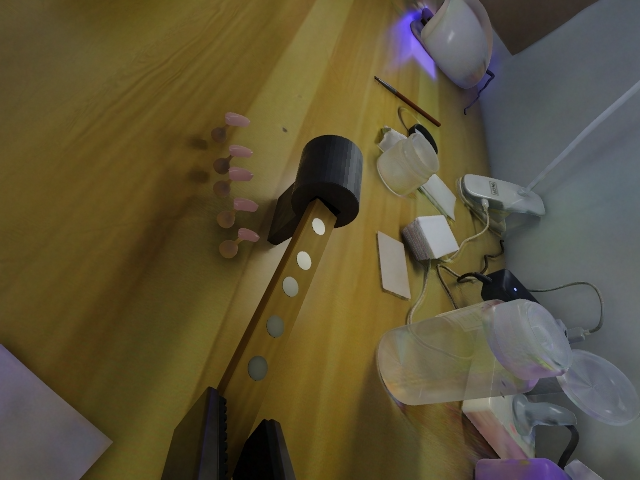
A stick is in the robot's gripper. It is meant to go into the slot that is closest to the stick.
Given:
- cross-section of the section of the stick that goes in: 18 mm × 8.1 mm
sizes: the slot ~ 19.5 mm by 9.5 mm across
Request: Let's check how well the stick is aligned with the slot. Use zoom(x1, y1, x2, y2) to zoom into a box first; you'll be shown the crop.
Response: zoom(240, 160, 400, 320)
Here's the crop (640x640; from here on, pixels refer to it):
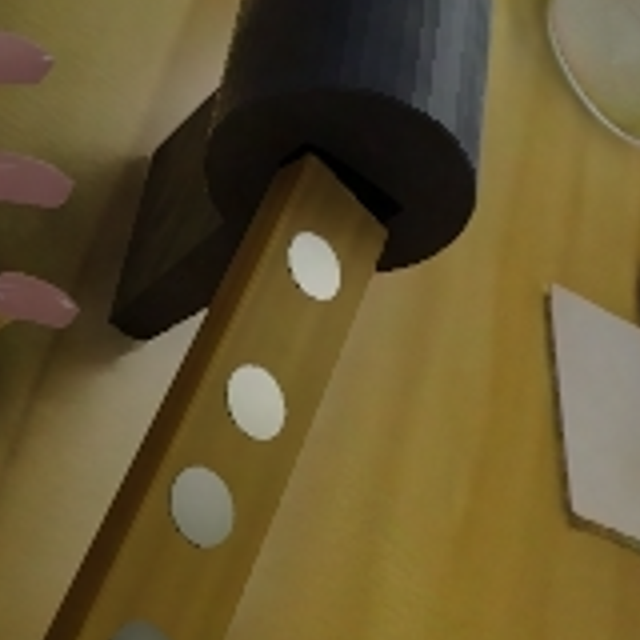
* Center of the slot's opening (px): (338, 188)
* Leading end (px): (334, 200)
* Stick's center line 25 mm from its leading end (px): (279, 320)
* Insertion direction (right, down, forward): [0.13, -0.79, 0.60]
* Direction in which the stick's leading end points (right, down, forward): [0.30, -0.71, 0.64]
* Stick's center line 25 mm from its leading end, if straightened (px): (312, 336)
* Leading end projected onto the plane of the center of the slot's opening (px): (336, 188)
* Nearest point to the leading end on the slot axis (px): (336, 200)
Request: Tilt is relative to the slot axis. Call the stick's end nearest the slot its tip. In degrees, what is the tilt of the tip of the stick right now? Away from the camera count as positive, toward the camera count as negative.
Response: +4°
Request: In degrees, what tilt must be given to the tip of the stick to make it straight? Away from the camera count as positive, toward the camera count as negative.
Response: -4°
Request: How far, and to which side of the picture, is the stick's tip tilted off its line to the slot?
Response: 11° to the right
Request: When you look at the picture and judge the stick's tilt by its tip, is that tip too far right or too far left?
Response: The tip is too far right.
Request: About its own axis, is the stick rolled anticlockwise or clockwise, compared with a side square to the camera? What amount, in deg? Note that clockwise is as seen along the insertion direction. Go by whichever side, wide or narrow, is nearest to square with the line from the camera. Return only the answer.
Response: 29° clockwise
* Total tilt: 11°
